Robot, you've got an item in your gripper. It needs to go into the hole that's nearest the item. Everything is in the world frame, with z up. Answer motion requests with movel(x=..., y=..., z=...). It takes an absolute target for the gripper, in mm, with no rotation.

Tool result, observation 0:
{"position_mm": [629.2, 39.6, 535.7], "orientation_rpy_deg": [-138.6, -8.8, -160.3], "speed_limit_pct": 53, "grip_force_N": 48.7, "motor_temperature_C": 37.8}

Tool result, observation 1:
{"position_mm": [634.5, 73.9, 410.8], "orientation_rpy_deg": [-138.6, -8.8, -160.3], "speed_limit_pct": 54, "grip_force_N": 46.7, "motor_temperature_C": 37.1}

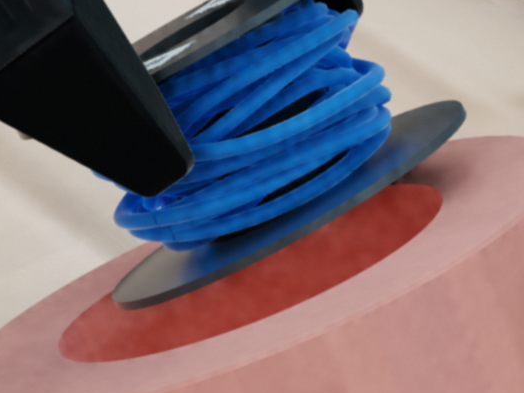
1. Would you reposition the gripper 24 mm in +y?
movel(x=634.5, y=97.9, z=410.8)
